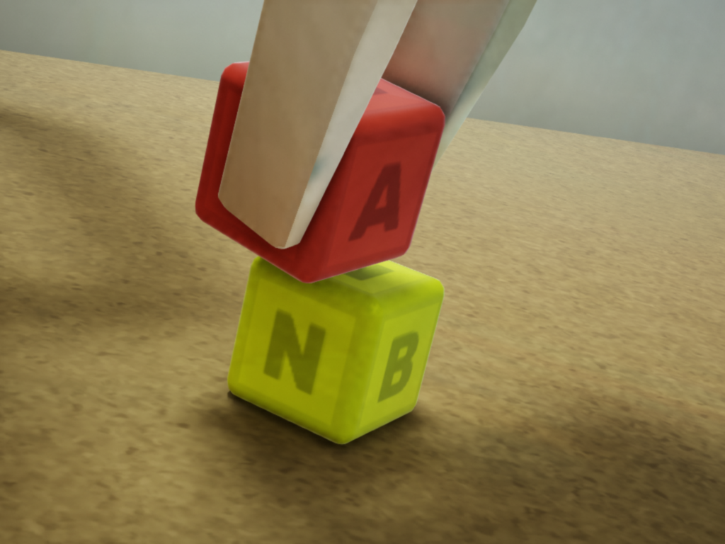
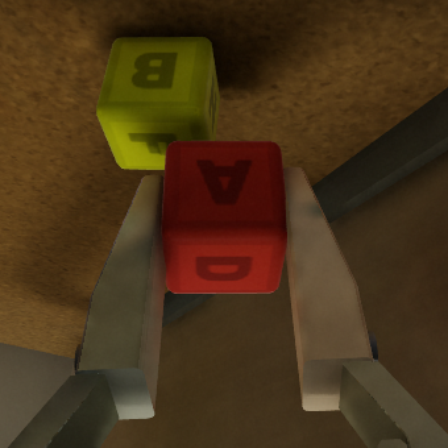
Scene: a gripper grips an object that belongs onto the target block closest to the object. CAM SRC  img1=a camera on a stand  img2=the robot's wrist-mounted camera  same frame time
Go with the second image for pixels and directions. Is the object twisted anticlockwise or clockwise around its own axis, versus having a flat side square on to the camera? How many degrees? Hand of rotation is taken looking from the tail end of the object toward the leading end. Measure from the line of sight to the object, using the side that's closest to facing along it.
Clockwise, 2°
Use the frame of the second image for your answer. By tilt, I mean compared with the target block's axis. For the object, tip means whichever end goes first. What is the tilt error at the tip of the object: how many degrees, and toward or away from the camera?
6° away from the camera
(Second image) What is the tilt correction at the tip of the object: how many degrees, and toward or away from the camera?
6° toward the camera
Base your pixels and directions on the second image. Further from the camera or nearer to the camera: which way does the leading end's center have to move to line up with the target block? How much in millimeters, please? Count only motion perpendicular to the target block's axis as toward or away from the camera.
Further, 3.3 mm
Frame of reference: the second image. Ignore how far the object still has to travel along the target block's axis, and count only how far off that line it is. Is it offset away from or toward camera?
Toward
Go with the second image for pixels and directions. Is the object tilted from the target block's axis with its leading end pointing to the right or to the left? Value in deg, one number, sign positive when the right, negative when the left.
-5
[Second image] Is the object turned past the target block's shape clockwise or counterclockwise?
clockwise
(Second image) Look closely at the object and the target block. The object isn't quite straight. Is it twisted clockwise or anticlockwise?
clockwise
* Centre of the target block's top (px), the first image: (352, 266)
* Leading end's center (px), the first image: (300, 239)
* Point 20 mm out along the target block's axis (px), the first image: (372, 181)
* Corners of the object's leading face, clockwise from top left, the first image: (189, 218), (296, 195), (408, 259), (305, 290)
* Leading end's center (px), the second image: (222, 171)
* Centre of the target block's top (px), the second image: (155, 145)
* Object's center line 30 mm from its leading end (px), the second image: (224, 255)
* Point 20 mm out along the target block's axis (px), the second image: (146, 198)
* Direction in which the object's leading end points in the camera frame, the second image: [-0.02, -0.75, 0.66]
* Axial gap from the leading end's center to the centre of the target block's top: 8.7 mm
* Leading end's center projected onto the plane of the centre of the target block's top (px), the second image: (224, 149)
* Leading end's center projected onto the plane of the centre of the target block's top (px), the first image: (291, 278)
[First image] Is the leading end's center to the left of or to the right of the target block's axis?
Left
